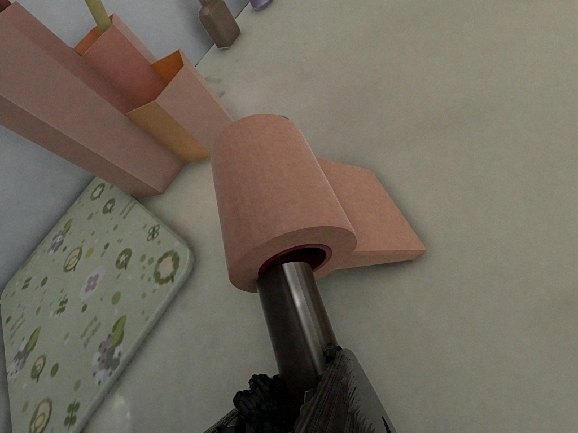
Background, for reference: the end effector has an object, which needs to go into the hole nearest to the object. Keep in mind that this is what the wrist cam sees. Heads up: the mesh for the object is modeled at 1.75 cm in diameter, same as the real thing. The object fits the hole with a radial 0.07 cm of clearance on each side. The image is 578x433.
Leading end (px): (283, 276)
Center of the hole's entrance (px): (296, 264)
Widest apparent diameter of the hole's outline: 65 px
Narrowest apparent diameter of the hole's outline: 26 px
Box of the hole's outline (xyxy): [264, 247, 326, 279]
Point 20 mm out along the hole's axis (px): (320, 336)
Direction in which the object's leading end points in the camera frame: [-0.29, -0.77, 0.57]
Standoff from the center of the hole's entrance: 0 mm
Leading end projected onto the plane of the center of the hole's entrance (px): (283, 275)
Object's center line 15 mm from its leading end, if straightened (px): (298, 326)
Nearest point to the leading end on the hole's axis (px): (296, 265)
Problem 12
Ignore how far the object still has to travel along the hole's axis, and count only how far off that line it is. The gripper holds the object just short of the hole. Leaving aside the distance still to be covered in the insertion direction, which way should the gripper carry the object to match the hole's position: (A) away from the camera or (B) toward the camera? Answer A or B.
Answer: B
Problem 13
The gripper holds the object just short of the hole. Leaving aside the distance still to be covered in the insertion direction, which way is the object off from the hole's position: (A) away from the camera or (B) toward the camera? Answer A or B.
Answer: A
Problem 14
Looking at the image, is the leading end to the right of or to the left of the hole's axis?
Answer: Left
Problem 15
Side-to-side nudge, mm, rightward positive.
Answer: 4 mm
